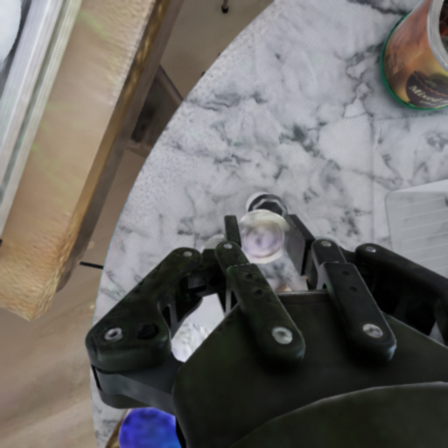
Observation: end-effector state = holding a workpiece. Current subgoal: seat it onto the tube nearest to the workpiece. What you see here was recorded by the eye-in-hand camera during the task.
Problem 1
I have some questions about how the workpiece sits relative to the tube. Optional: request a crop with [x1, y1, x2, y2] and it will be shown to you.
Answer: [210, 160, 310, 260]
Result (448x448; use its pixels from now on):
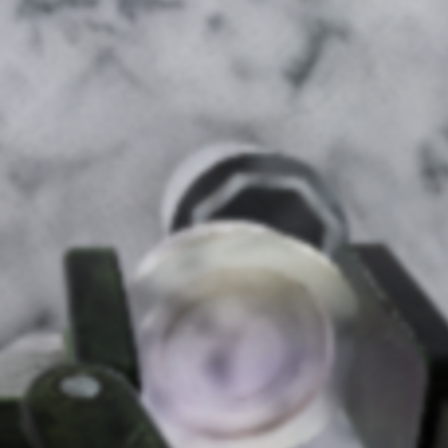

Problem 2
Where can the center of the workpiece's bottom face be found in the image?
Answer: (221, 311)

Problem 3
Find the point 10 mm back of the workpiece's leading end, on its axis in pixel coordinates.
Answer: (231, 346)

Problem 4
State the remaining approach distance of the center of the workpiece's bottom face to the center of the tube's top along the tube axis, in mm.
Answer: Can't tell exactly from nearly end-on: roughly 7 to 26 mm. A look from the side would help.

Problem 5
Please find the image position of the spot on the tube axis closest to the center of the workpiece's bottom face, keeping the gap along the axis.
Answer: (272, 258)

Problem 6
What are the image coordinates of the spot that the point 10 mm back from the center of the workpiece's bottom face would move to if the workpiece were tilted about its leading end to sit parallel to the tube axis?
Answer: (225, 323)

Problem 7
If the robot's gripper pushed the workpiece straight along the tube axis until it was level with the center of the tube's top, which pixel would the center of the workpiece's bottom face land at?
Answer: (217, 302)

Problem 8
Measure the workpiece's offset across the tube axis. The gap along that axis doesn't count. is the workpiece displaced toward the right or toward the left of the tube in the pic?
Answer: toward the left

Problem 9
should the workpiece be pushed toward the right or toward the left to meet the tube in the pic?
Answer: toward the right

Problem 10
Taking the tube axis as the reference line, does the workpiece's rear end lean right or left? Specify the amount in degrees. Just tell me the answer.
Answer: right, 5°

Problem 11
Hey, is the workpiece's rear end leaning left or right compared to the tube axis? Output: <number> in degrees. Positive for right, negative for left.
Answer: 5

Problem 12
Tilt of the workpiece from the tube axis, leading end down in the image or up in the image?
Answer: up

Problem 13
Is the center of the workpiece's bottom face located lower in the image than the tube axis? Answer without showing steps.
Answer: yes

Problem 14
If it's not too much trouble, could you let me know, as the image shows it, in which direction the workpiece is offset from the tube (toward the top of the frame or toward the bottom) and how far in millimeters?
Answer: Toward the bottom of the frame, 7.6 mm
